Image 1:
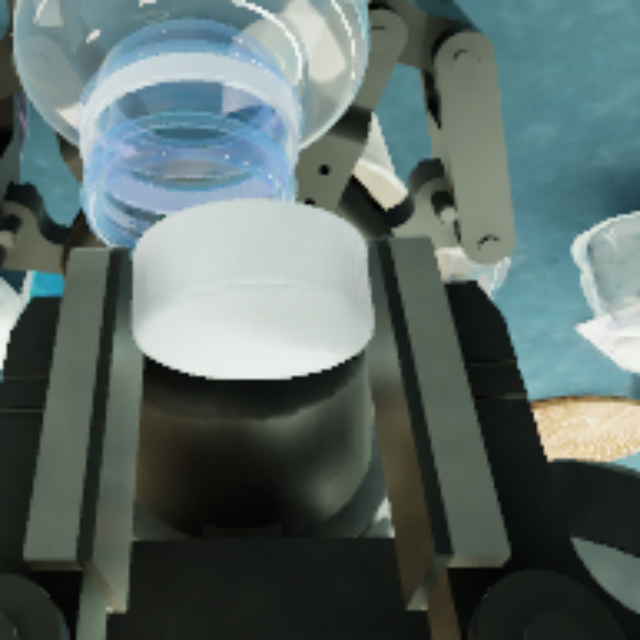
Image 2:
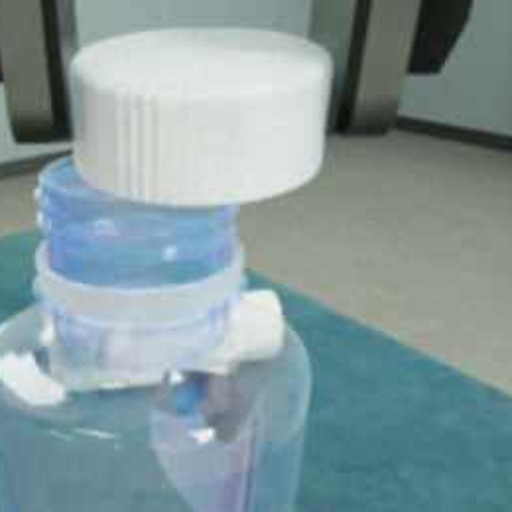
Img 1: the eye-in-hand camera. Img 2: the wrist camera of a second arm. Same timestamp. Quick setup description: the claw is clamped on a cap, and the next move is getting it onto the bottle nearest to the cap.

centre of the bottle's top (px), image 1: x=188, y=217
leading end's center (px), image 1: x=249, y=258
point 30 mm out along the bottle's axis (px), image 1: x=185, y=440
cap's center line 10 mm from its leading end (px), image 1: x=251, y=327
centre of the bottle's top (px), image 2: x=137, y=169
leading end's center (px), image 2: x=196, y=158
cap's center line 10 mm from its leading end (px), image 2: x=198, y=70
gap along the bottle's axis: 2.8 mm
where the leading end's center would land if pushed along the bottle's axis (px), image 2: x=195, y=181
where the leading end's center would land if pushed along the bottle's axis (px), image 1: x=248, y=241
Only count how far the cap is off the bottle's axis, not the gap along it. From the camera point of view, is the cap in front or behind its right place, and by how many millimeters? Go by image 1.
Behind, 6.1 mm
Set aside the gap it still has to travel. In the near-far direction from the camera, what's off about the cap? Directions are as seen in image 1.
It's too far from the camera.
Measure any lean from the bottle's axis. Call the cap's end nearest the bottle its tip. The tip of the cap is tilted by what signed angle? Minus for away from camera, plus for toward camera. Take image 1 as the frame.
+5°
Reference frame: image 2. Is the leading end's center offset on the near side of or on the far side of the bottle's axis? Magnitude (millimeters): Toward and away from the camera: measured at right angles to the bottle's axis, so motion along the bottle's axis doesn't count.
near side, 6.2 mm
